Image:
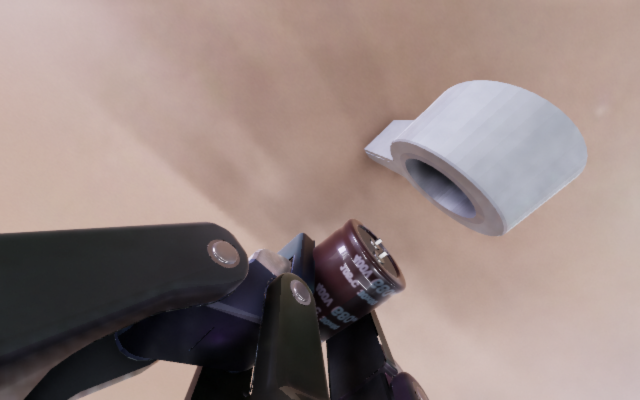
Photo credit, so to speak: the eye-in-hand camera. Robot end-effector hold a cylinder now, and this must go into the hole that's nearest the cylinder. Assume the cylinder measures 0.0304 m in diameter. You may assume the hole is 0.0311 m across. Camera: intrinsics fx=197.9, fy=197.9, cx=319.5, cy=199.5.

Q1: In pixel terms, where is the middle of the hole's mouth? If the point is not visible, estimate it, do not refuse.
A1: [436, 188]
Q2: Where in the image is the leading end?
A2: [383, 245]
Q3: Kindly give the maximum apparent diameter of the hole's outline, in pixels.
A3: 89 px
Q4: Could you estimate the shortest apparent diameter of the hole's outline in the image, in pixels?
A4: 26 px
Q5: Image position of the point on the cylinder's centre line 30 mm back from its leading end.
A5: [324, 289]
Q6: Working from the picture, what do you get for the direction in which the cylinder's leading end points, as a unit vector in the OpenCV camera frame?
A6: [0.71, -0.65, -0.27]
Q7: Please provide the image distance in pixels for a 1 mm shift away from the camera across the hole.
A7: 0.8
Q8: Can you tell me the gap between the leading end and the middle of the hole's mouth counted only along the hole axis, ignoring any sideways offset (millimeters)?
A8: 29.3 mm
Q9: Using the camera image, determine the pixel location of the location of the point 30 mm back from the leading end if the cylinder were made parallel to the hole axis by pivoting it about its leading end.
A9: [324, 296]
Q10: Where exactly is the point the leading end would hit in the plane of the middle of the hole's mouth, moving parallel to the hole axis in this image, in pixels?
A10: [447, 189]
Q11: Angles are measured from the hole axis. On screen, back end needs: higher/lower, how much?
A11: Lower, 4°
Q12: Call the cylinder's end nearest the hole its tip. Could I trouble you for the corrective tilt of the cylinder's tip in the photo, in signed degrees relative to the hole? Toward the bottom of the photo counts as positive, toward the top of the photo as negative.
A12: -4°
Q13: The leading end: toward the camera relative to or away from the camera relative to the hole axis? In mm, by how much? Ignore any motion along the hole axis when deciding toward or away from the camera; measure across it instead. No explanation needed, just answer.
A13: Toward, 7.1 mm
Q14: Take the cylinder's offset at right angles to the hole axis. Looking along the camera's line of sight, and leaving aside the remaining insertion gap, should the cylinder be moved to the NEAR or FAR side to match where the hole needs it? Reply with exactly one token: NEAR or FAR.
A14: FAR
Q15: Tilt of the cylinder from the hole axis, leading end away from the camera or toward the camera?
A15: Toward
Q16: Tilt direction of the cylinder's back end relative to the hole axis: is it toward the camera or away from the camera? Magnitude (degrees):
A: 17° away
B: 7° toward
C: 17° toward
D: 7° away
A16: D
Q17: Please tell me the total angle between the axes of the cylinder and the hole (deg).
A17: 8°
